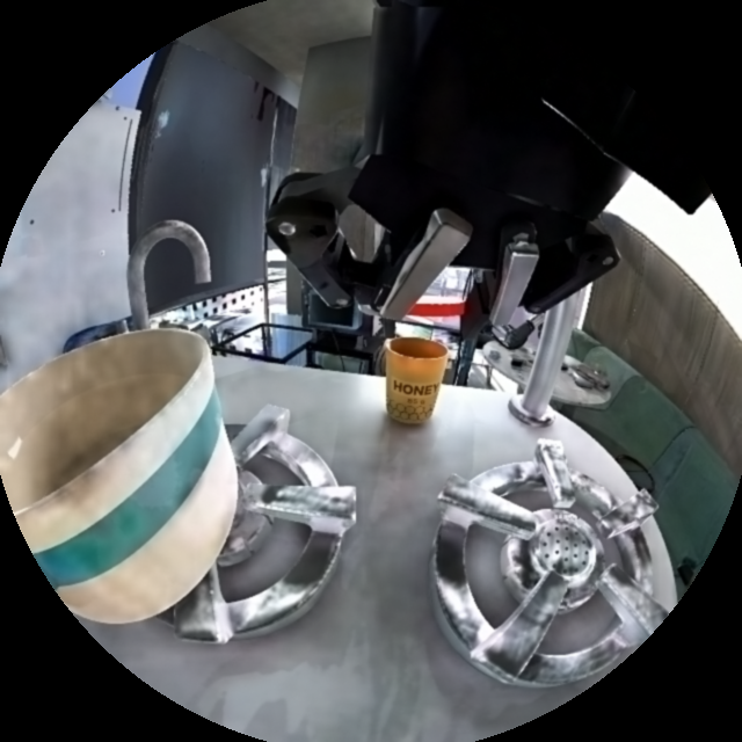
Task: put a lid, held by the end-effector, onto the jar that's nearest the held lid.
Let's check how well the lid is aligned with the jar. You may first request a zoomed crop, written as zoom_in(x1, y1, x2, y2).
zoom_in(340, 260, 480, 400)
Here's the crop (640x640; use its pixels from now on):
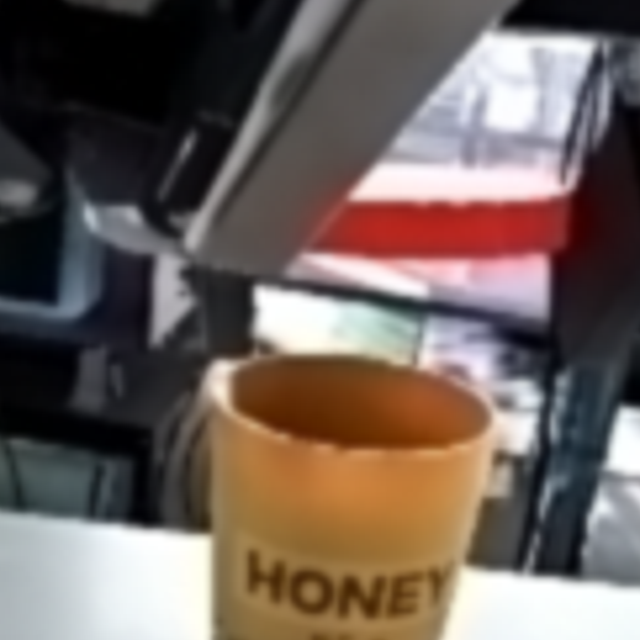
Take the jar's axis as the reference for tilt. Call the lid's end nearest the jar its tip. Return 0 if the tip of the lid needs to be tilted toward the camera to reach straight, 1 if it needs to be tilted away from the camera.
1
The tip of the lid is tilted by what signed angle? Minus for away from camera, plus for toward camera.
+3°
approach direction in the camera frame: [-0.05, 0.90, 0.43]
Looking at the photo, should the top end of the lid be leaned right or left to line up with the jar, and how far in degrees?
Right, 6°
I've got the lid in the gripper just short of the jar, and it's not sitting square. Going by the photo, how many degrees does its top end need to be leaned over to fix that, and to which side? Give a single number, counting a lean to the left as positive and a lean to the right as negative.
-6°
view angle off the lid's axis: 81°
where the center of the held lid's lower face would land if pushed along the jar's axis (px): (377, 399)
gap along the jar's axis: 26 mm
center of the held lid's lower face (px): (398, 232)
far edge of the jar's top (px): (362, 352)
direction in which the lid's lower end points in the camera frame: [0.03, 0.93, 0.37]
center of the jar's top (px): (356, 396)
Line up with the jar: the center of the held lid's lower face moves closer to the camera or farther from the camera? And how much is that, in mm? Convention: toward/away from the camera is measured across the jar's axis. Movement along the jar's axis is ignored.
Hard to tell from this view: somewhere between 4 mm closer and 7 mm farther. I'd look again from closer, or from another side.
